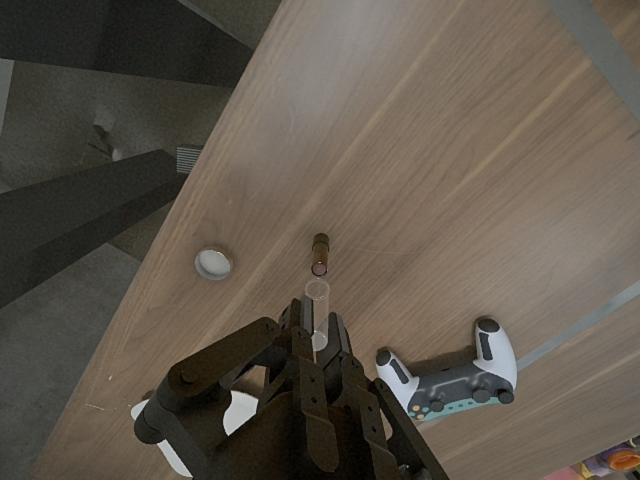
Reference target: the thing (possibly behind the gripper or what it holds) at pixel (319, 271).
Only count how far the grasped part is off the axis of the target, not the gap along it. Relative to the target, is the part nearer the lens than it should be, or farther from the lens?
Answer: Nearer

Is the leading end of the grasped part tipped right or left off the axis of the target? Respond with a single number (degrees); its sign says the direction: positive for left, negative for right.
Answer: 0

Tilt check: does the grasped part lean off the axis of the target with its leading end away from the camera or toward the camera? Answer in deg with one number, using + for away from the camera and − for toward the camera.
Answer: 0

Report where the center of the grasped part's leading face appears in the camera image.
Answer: (317, 288)

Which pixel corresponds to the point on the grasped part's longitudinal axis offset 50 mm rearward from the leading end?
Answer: (313, 338)

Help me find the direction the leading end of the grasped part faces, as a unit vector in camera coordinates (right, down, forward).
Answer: [0.04, -0.45, 0.89]

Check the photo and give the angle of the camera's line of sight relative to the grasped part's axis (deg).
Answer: 36 deg

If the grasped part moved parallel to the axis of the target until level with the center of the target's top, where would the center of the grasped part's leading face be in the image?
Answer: (319, 264)

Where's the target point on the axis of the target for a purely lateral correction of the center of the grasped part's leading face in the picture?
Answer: (317, 295)
